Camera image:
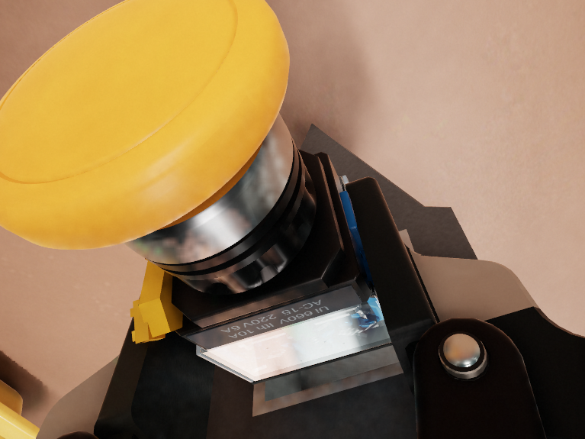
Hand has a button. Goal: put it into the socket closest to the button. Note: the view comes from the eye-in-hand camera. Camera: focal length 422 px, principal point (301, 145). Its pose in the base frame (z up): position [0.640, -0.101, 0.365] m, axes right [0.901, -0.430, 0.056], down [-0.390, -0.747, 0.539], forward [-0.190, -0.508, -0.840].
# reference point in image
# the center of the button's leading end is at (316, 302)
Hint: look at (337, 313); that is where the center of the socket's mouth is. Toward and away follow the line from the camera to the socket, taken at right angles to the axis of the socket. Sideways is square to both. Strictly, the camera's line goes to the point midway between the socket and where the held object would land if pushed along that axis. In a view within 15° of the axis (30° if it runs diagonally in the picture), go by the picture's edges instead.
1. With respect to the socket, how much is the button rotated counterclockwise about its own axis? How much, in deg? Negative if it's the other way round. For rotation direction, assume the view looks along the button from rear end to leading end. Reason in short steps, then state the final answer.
Across its leading end, its midline runs from (249, 323) to (387, 281)
Matched to the socket, that would run from (249, 322) to (388, 282)
So it's rolled about 1° counterclockwise
Final answer: 1
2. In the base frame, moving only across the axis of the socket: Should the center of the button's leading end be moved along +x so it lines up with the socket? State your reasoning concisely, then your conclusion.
Move right ≈ 2.6 mm, along [0.91, 0.00, -0.41]
Move to the far side ≈ 0.0 mm, along [-0.41, 0.00, -0.91]
x: 2.6 × 0.91 + 0.0 × -0.41 = 2.4 mm
Final answer: Yes
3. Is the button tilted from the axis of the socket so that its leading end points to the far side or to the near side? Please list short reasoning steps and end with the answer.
If it were straight, the button would be seen about 41° from end-on
It's seen about 26° from end-on
Its rear end leans 41 - 26 = 15° to the near side, so its leading end points to the far side
Final answer: Far side
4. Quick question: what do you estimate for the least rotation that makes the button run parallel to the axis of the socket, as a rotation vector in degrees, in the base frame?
[-15, 0, 5]
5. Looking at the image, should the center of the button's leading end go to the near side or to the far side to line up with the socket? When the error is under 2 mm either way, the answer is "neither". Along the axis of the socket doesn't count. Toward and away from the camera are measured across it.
neither
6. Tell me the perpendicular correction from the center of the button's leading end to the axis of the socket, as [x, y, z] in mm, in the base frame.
[2.4, 0.0, -1.1]
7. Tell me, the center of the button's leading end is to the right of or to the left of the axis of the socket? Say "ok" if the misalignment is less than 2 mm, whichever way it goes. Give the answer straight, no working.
Left
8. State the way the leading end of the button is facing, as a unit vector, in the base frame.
[-0.08, -0.96, -0.26]
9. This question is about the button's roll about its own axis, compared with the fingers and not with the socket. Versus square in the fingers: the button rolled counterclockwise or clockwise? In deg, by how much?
Clockwise, 1°
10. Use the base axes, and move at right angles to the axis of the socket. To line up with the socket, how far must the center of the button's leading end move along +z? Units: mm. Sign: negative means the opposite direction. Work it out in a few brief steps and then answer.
Move right ≈ 2.6 mm, along [0.91, 0.00, -0.41]
Move to the far side ≈ 0.0 mm, along [-0.41, 0.00, -0.91]
z: 2.6 × -0.41 + 0.0 × -0.91 = -1.1 mm
Final answer: -1.1
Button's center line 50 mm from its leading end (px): (222, 194)
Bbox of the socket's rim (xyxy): [264, 239, 434, 401]
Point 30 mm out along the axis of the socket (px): (284, 238)
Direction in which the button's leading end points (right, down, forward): [0.33, 0.61, 0.72]
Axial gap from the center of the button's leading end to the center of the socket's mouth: 7.6 mm
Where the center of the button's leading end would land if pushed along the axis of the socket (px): (329, 319)
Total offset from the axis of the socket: 2.6 mm
